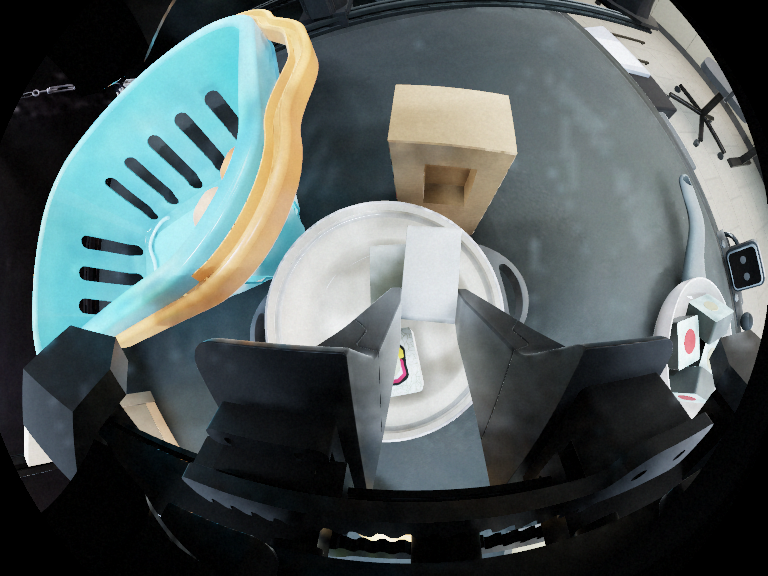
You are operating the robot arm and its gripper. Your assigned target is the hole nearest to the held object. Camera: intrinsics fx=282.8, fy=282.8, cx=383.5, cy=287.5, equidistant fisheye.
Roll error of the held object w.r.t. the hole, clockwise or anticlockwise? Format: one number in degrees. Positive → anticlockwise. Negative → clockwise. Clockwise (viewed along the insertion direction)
5.7
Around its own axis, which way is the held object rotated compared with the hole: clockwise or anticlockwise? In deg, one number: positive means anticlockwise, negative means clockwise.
5.7
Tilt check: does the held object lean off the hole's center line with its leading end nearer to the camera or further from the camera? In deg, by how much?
5.8° nearer
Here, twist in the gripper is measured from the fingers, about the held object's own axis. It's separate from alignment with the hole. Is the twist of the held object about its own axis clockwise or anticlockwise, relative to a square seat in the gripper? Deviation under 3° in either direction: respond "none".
Anticlockwise
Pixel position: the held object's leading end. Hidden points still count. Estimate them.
(436, 236)
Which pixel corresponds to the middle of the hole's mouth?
(447, 187)
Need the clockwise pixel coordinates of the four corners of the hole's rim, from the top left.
(423, 164), (478, 169), (464, 206), (422, 202)
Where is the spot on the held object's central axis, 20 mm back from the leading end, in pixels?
(432, 281)
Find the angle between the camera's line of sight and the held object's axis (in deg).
76.7
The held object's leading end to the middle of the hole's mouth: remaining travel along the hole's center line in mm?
25 mm
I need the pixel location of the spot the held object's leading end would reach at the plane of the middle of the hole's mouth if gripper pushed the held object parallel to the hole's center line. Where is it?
(439, 187)
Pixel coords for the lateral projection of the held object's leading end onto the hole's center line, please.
(444, 237)
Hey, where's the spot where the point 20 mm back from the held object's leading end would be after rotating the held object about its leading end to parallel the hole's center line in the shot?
(432, 280)
